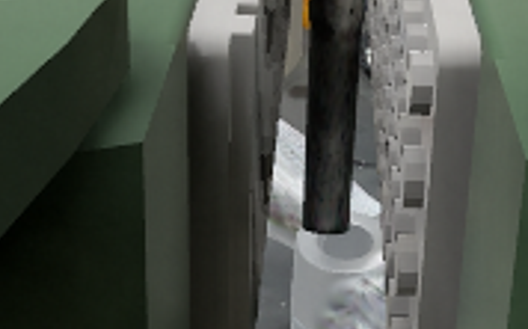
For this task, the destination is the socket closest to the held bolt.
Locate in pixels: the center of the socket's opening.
(345, 240)
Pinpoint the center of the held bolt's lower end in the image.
(325, 230)
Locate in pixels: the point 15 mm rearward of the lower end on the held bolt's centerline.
(331, 118)
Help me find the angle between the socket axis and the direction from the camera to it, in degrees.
49.9
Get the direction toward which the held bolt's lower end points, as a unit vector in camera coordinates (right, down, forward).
[-0.03, 0.86, 0.51]
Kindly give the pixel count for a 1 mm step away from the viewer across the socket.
5.5
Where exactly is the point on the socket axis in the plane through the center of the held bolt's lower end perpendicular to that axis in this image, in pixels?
(347, 216)
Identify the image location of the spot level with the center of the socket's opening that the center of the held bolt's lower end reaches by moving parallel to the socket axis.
(323, 254)
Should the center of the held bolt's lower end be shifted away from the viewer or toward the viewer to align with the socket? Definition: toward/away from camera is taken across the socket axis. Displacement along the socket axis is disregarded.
Away
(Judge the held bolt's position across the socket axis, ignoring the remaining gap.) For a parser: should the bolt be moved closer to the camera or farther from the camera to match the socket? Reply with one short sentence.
It should be moved farther from the camera.
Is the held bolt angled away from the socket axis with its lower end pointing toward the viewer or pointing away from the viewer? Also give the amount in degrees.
3.7° toward
